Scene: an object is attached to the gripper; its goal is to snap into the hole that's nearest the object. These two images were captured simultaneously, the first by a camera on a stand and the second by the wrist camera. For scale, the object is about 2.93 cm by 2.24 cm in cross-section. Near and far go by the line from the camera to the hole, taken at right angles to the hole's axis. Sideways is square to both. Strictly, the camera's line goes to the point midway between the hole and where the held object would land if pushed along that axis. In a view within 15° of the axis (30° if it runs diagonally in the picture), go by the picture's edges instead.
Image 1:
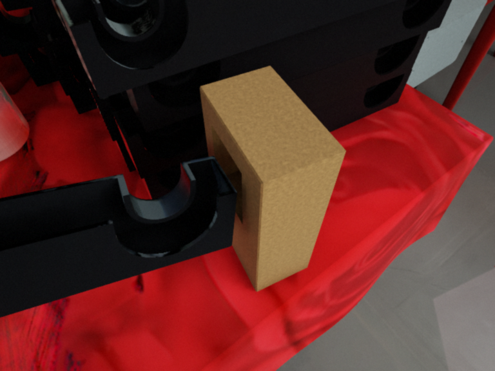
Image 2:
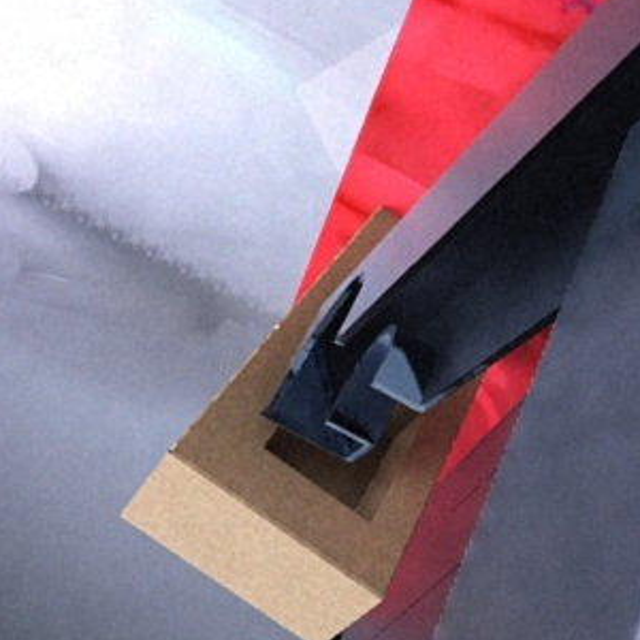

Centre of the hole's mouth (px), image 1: (227, 176)
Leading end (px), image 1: (223, 201)
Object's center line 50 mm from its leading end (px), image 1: (87, 236)
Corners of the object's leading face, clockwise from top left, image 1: (213, 155), (237, 192), (231, 246), (211, 208)
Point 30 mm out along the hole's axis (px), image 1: (157, 202)
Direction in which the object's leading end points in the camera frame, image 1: [0.90, -0.22, 0.38]
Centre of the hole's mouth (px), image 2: (356, 421)
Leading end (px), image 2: (336, 379)
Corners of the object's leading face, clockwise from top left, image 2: (323, 303), (402, 349), (350, 463), (258, 415)
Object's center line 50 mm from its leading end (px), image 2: (438, 288)
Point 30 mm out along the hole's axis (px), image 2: (421, 356)
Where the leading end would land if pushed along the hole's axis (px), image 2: (323, 393)
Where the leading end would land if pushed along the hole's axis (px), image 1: (237, 195)
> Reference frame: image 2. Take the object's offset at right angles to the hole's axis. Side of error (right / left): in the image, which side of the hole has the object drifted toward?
Left
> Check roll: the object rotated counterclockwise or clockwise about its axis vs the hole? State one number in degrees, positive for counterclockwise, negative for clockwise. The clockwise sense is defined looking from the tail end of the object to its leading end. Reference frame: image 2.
8
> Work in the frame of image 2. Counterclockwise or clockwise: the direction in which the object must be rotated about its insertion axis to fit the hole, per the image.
clockwise
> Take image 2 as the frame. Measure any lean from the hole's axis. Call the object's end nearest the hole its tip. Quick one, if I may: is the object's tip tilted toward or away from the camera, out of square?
Away
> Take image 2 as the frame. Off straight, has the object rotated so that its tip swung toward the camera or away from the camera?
Away from the camera
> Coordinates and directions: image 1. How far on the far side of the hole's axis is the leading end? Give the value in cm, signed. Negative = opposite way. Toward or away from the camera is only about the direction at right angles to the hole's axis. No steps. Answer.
-0.50
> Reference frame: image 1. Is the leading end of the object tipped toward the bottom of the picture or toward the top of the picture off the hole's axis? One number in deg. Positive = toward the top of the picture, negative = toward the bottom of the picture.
-7
